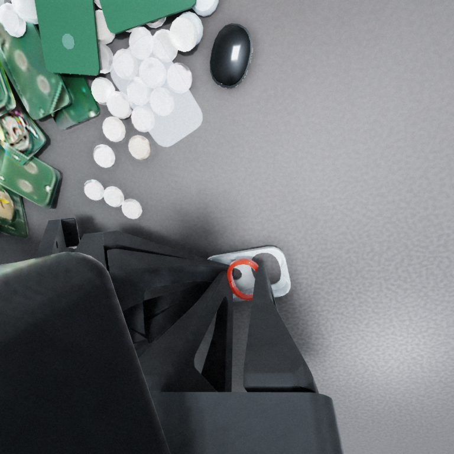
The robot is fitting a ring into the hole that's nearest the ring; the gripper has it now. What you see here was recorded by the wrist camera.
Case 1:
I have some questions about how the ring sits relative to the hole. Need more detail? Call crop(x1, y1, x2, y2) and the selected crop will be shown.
crop(130, 180, 310, 360)
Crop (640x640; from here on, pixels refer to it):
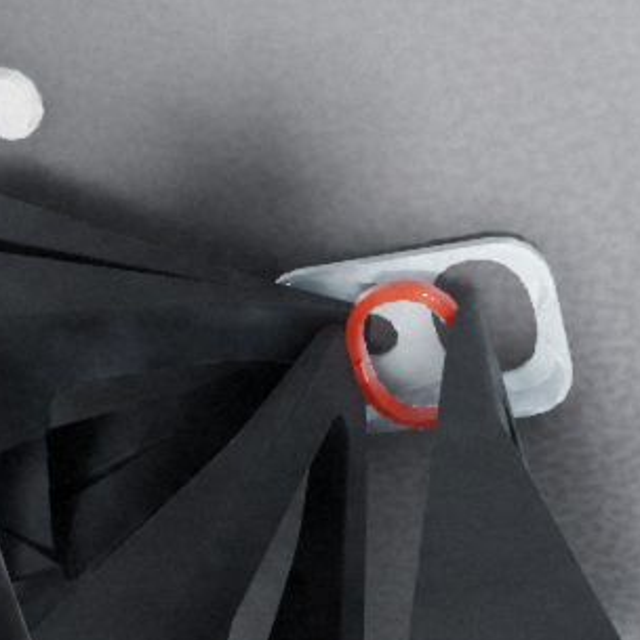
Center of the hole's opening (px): [414, 344]
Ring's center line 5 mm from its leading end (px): [410, 365]
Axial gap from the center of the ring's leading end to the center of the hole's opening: 5 mm
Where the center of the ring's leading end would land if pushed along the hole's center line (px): [416, 334]
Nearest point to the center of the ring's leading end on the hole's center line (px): [412, 359]
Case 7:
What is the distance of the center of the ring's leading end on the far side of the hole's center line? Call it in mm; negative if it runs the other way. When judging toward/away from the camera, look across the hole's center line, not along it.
-2
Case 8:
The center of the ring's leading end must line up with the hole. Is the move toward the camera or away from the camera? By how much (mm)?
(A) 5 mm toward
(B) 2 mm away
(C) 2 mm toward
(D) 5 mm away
B
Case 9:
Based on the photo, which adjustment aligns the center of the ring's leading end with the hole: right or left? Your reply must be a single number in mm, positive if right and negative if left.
0
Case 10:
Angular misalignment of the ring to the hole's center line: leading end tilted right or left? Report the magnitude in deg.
3° right
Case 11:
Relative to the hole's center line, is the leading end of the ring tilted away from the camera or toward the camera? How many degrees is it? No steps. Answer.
1° away
